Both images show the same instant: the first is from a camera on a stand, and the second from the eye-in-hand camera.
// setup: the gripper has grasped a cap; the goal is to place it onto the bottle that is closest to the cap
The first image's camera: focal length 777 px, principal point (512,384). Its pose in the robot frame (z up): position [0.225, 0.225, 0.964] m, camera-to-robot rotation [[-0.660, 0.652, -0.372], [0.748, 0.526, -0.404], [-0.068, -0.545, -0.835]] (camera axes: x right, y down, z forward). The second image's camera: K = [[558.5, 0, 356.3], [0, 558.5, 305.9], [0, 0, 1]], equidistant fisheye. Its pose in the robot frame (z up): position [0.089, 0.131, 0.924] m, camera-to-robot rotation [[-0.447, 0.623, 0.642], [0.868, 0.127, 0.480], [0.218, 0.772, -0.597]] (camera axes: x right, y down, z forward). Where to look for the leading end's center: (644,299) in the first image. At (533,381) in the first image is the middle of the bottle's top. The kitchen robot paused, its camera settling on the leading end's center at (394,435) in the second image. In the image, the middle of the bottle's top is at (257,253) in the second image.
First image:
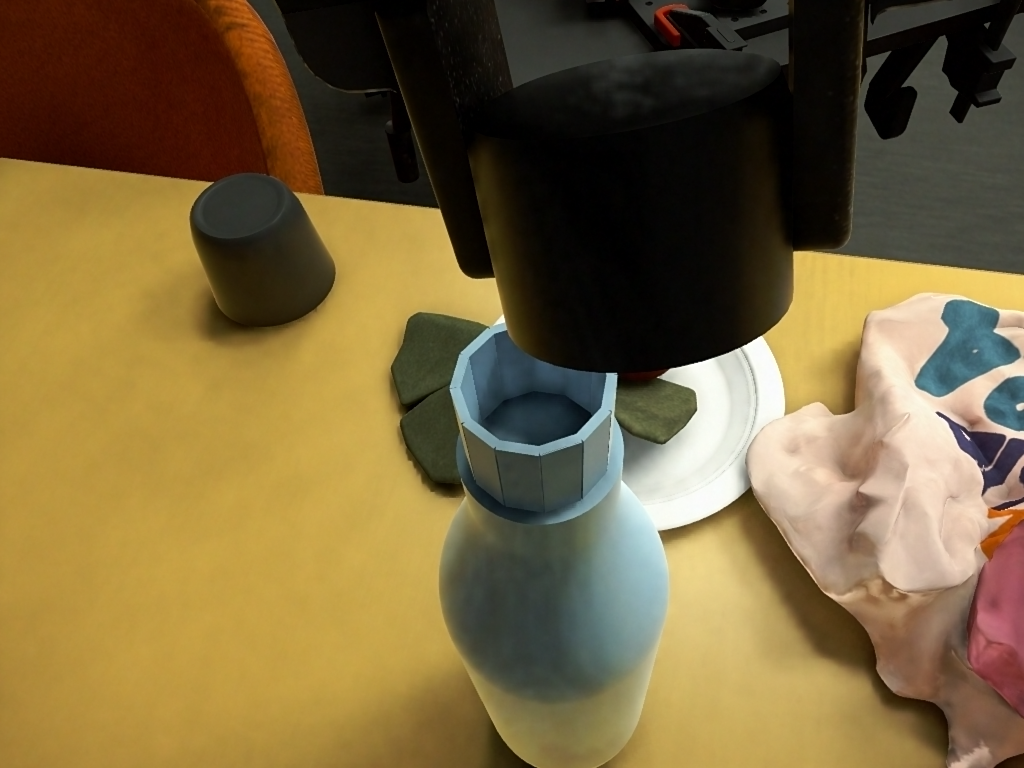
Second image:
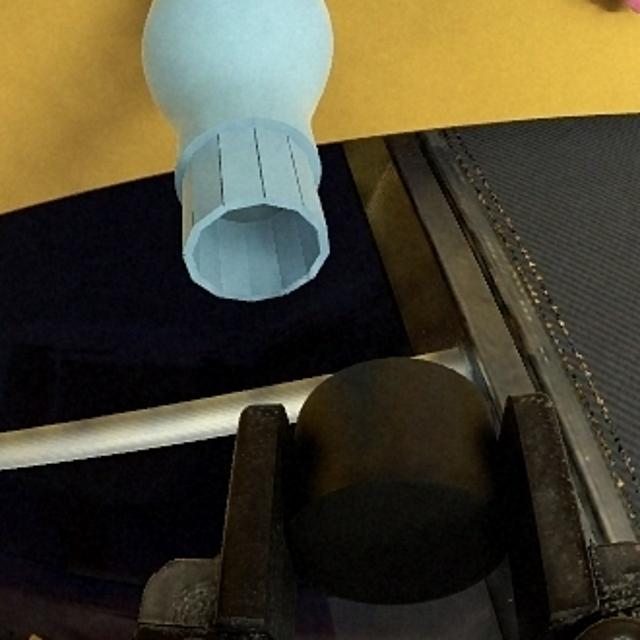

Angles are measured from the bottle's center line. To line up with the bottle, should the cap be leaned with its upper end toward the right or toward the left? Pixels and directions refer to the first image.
Its upper end should be leaned toward the right.
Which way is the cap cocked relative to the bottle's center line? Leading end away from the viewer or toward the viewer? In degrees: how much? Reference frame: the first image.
Toward, 24°
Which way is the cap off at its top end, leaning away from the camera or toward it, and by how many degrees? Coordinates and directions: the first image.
Away from the camera, 24°
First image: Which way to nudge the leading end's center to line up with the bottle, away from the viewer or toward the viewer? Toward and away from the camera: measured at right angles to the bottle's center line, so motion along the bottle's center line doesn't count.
Away
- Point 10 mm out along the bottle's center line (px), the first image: (530,351)
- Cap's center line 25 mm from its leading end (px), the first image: (623,108)
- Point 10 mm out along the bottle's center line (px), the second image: (262,289)
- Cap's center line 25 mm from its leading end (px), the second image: (399,543)
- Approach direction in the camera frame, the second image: [-0.22, -0.77, 0.60]
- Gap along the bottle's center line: 4.2 cm
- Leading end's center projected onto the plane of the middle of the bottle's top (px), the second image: (347,271)
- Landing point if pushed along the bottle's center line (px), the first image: (626,449)
